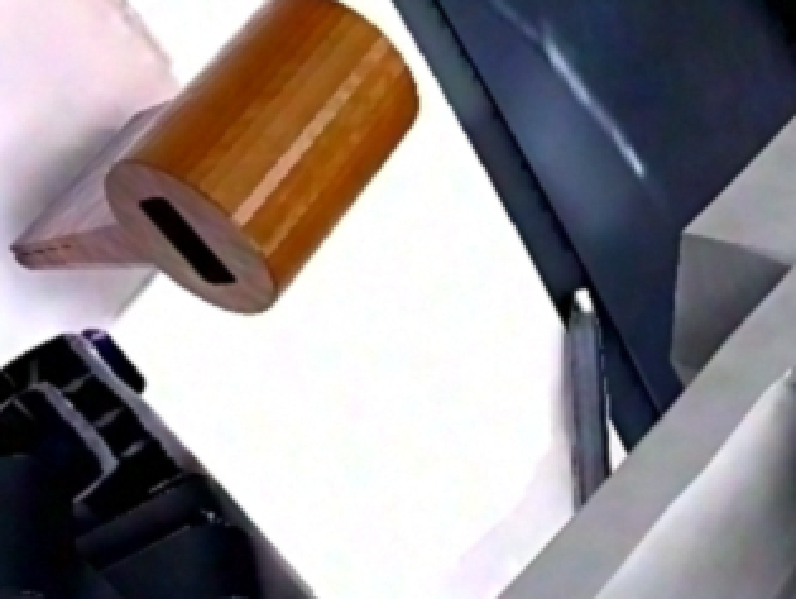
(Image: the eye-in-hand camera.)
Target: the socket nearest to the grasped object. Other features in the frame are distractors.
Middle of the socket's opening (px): (186, 242)
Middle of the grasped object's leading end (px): (120, 353)
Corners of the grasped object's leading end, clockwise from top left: (88, 321), (103, 324), (152, 384), (137, 380)
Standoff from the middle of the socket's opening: 18.7 mm
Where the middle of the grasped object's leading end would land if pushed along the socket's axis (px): (198, 262)
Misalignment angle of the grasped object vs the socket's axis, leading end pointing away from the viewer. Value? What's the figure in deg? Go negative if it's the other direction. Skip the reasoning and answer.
0
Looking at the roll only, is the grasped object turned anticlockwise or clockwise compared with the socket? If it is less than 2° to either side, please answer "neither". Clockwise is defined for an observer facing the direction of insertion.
Clockwise
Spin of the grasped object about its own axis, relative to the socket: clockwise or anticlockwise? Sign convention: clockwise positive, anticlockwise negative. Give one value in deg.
8
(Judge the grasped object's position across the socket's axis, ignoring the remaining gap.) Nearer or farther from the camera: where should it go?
nearer
